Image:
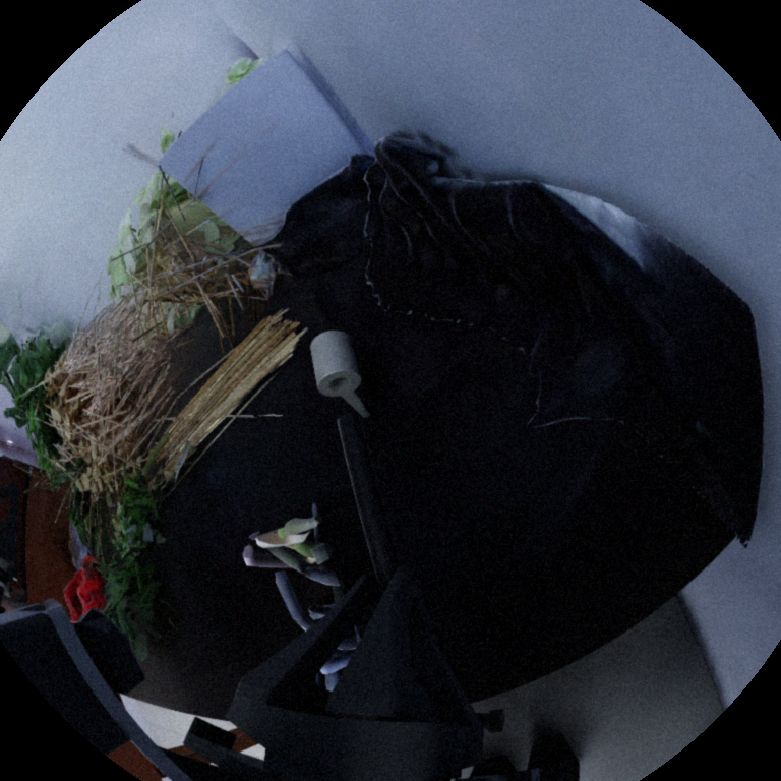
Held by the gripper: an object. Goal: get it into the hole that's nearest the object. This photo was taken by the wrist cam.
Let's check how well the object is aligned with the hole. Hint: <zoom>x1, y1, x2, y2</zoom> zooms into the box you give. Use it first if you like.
<zoom>260, 330, 450, 520</zoom>
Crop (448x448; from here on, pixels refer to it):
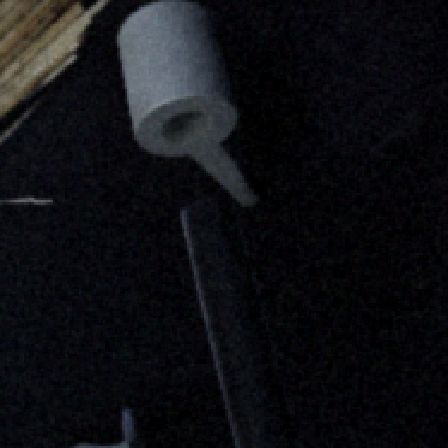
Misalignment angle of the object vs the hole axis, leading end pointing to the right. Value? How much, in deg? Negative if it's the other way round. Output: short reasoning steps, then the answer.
Leading end at (207, 208)
50 mm back along its center line: (261, 424)
If it were straight, that would be at (264, 423)
The difference has a component of 2.6 px to the left
At about 4.98 px/mm, that's 2.6 / 4.98 = 0.5 mm
Its tail end leans asin(0.5 / 50) = 1° that way, so its leading end points to the right
So: 1
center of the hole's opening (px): (187, 127)
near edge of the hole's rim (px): (183, 112)
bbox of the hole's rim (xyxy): [160, 111, 213, 142]
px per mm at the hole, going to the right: 4.1
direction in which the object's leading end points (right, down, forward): [-0.27, -0.82, 0.50]
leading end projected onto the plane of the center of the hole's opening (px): (187, 122)
